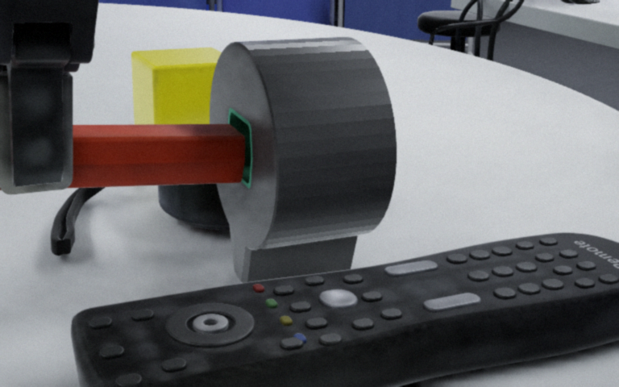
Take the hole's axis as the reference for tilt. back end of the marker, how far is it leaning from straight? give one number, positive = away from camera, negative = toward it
-2°
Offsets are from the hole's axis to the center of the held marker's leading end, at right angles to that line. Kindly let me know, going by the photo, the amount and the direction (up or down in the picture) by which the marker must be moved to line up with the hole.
Up, 1.8 mm
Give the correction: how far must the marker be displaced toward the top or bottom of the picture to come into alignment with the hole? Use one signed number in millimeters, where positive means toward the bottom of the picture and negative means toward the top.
-1.8 mm
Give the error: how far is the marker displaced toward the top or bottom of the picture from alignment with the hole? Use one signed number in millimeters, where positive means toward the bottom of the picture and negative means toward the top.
+1.8 mm
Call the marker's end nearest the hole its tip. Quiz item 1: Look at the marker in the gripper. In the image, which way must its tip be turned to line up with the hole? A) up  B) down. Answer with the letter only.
A
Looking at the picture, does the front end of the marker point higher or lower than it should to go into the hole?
lower
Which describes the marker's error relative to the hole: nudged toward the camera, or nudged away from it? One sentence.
It's nudged toward the camera.
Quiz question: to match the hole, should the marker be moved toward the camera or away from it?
Away from it
